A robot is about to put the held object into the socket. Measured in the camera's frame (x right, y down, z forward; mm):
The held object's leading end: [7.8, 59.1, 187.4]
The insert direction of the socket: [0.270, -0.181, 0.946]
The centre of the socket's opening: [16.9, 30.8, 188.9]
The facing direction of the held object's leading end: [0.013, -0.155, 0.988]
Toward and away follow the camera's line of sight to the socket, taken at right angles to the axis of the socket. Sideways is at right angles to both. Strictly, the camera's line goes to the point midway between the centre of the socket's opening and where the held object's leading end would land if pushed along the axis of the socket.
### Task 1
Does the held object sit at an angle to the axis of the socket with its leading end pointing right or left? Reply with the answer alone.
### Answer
left
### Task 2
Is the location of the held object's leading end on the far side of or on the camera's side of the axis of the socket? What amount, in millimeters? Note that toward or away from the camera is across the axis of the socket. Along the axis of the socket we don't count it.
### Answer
far side, 27.9 mm
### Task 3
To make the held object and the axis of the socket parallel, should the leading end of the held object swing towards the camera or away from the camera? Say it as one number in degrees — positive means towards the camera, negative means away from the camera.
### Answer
8
